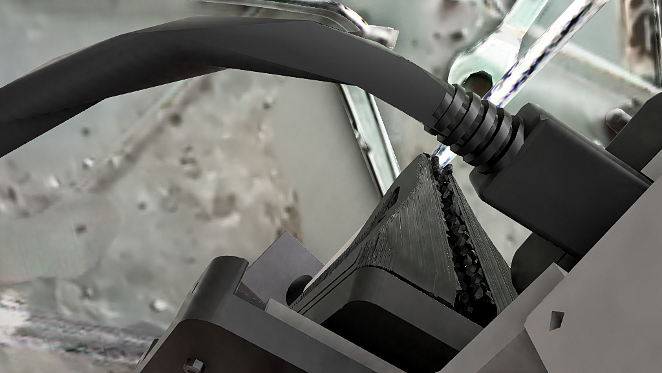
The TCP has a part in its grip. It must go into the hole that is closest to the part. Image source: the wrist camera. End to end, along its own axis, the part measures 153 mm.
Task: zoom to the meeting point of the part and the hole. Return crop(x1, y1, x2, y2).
crop(260, 240, 360, 340)
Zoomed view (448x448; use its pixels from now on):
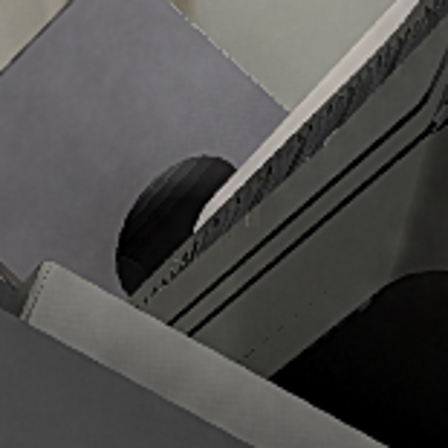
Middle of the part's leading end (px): [226, 232]
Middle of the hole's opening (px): [182, 230]
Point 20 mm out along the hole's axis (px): [243, 165]
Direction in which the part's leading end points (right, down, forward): [-0.51, 0.62, 0.60]
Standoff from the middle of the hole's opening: 6.6 mm
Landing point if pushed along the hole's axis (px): [207, 252]
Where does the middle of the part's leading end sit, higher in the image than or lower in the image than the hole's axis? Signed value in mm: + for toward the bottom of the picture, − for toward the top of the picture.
2.0
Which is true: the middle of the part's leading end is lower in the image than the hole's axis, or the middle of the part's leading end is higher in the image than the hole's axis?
Lower
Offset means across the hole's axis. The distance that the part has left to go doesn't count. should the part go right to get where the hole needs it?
no
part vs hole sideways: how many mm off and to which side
2.5 mm, right
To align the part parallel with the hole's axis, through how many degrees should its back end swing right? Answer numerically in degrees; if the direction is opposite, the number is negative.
-12
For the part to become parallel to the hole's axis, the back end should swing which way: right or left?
Left
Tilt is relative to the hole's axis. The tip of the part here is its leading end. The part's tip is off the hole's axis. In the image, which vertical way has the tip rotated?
Down
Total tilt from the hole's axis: 20°
